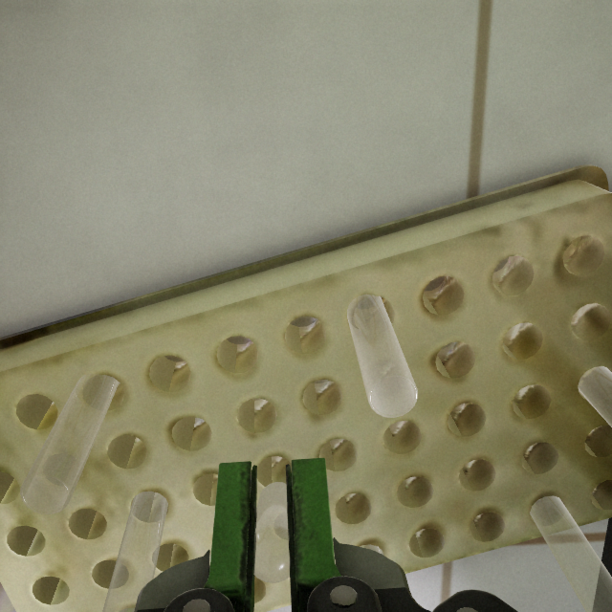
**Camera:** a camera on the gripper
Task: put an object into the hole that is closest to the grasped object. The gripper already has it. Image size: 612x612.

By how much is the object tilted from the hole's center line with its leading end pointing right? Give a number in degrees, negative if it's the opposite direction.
1

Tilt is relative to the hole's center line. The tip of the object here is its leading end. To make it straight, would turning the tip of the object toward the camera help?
Yes

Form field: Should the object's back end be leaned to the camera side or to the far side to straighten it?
The back end should be leaned 28° to the far side.

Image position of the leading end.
(277, 501)

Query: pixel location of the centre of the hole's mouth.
(275, 472)

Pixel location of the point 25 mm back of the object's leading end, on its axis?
(276, 516)

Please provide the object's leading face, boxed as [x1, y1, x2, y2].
[259, 481, 296, 520]

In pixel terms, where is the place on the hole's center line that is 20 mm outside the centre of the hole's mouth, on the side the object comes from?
(276, 512)

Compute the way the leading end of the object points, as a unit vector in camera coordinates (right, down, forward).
[-0.03, 0.12, 0.99]

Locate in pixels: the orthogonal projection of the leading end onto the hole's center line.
(276, 501)

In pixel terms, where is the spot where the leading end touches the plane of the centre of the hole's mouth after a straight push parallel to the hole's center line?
(276, 472)
